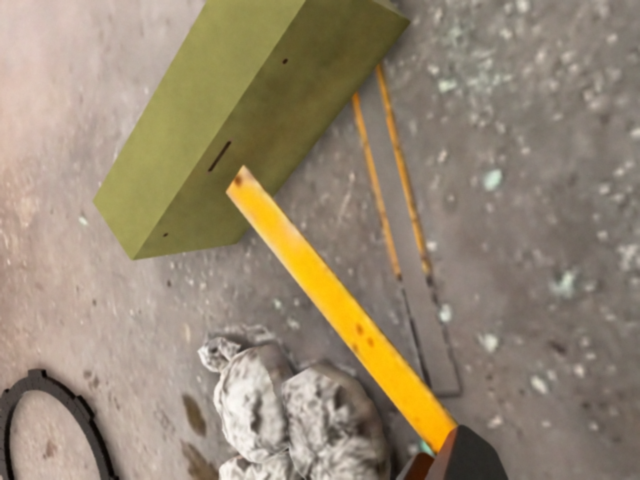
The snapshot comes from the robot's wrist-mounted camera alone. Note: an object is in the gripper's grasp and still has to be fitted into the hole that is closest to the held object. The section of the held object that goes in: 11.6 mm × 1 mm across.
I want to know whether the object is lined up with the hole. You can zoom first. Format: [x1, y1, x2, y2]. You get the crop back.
[170, 110, 330, 270]
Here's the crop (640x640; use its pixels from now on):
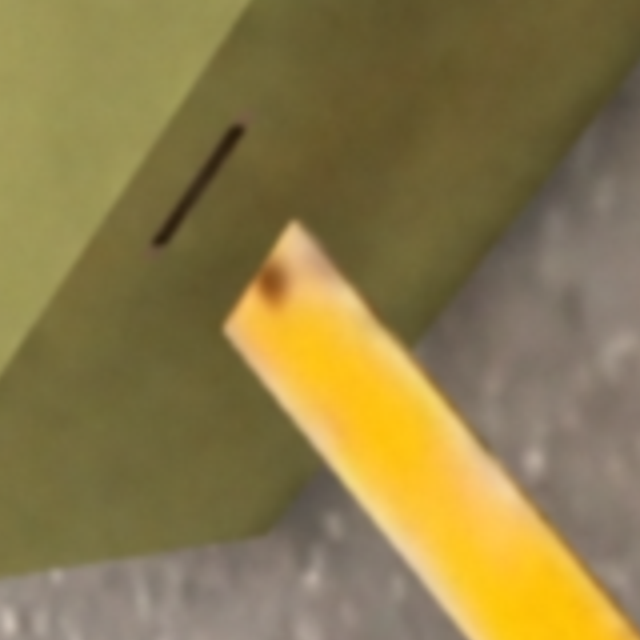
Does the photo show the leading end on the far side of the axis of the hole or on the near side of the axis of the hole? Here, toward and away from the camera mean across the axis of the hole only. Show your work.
Leading end at (259, 273), hole at (198, 186)
Gap along the axis ≈ 8.2 mm
Pushed straight in, it lands at (199, 195)
Its miss has a component of 7.5 px to the far side
Scale that way ≈ 6.96 px/mm
Offset = 7.5 / 6.96 = 1.1 mm
Answer: Far side
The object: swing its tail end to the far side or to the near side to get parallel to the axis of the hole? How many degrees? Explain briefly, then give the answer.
If it were straight, the object would be seen about 62° from end-on
It's seen about 64° from end-on
Its tail end leans 64 - 62 = 2° to the far side, so its leading end points to the near side
Answer: 2° to the near side
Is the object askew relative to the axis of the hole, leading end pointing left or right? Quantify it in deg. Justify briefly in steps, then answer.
Leading end at (259, 273)
20 mm back along its center line: (422, 470)
If it were straight, that would be at (414, 473)
The difference has a component of 7.9 px right
At about 14.08 px/mm, that's 7.9 / 14.08 = 0.6 mm
Its tail end leans asin(0.6 / 20) = 2° that way, so its leading end points left
Answer: 2° left
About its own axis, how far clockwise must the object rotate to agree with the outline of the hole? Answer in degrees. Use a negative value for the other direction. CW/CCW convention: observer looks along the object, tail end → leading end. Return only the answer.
+3
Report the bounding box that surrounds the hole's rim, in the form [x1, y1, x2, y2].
[154, 125, 243, 246]
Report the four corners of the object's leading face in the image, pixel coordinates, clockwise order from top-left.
(292, 217), (301, 216), (228, 327), (219, 328)
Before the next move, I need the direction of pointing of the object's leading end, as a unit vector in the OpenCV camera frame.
[-0.62, -0.73, 0.28]
